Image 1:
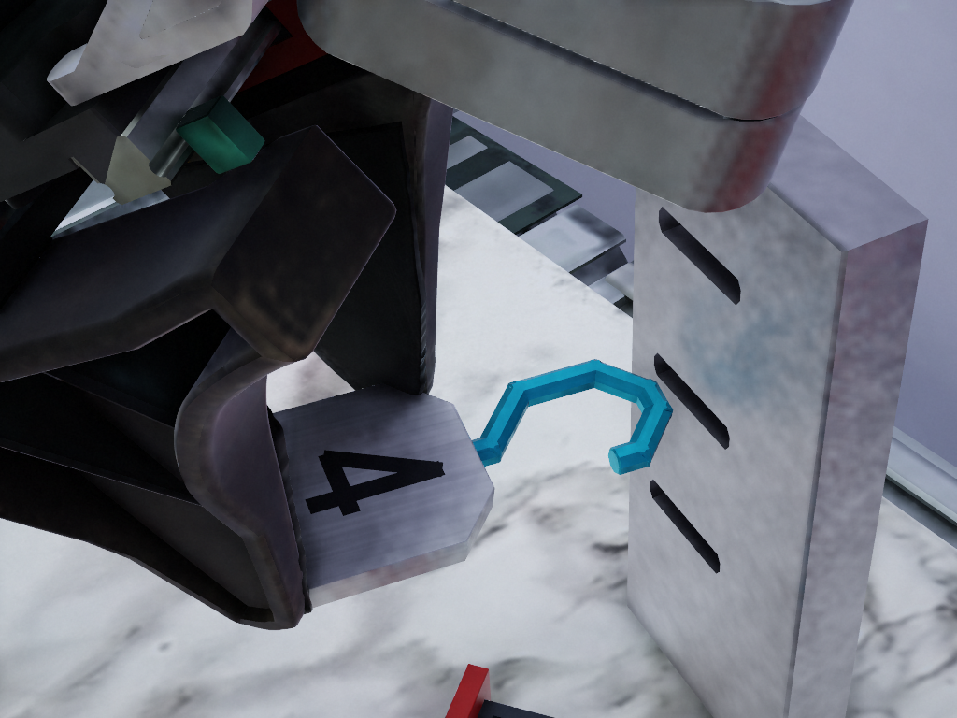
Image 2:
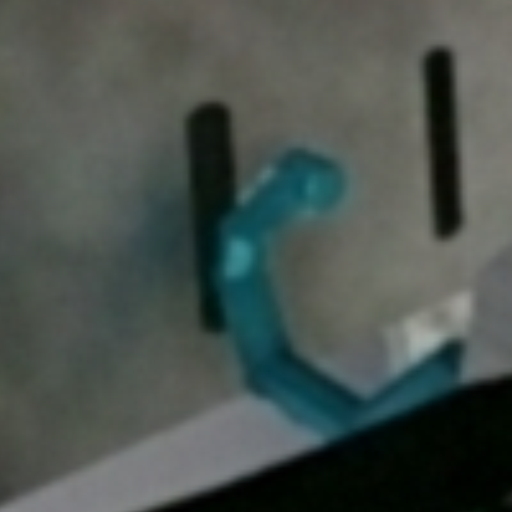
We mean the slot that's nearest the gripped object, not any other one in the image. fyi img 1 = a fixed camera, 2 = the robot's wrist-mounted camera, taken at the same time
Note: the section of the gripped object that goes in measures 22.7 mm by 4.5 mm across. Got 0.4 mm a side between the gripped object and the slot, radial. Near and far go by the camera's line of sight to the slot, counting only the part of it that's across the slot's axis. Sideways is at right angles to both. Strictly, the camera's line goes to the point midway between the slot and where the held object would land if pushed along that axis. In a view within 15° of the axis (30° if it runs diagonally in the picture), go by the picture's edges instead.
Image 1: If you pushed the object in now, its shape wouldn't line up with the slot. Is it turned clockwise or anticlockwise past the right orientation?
It's turned clockwise past it.

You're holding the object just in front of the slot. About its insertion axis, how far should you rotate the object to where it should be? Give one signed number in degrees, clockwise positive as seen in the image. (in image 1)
-11°

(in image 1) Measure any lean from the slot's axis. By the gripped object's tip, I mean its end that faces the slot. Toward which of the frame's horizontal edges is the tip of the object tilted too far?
Toward the bottom edge

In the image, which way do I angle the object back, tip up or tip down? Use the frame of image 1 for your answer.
Tip up

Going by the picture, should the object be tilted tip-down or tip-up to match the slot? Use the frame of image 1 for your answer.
tip-up

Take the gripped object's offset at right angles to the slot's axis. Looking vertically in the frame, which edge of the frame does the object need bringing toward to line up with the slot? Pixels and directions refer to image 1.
The bottom edge

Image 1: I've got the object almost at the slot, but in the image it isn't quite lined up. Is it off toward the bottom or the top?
top

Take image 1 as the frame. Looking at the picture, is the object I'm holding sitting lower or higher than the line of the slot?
higher
